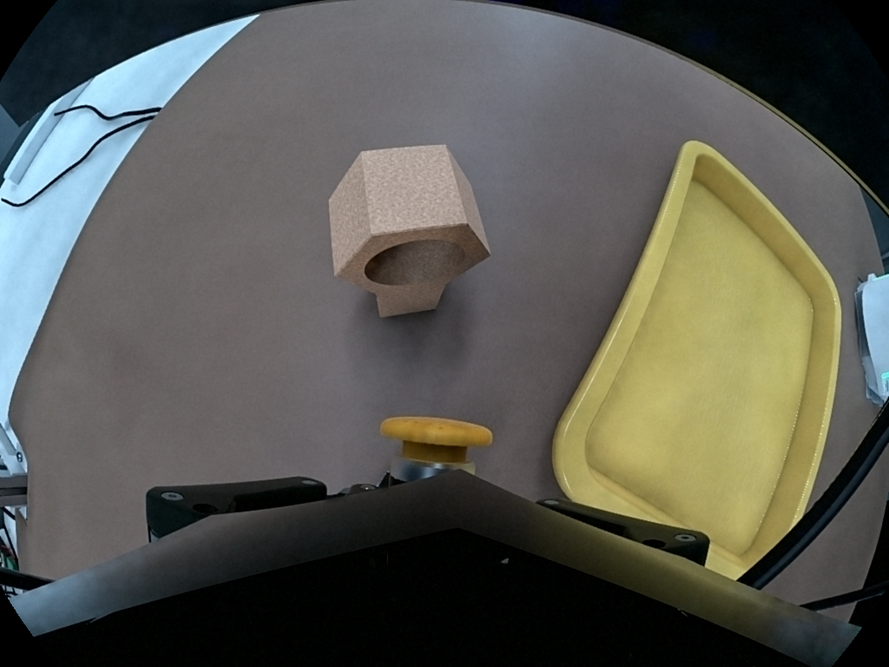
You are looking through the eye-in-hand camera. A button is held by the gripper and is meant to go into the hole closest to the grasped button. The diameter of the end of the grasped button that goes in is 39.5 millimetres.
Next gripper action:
Tilt the button's tail end 17° to the right, pivoting on its leading end. Shift the button 0.0027 m to the right and 0.0136 m away from the viewer. Then guide it straight in.

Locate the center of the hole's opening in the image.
(415, 265)

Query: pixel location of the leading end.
(437, 418)

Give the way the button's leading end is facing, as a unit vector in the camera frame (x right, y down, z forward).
[0.09, -0.97, 0.22]

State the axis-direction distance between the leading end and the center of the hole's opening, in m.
0.0646 m

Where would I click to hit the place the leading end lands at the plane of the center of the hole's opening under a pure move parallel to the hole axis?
(406, 252)

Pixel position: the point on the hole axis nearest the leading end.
(444, 416)

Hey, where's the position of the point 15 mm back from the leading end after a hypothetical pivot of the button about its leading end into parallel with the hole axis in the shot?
(446, 459)
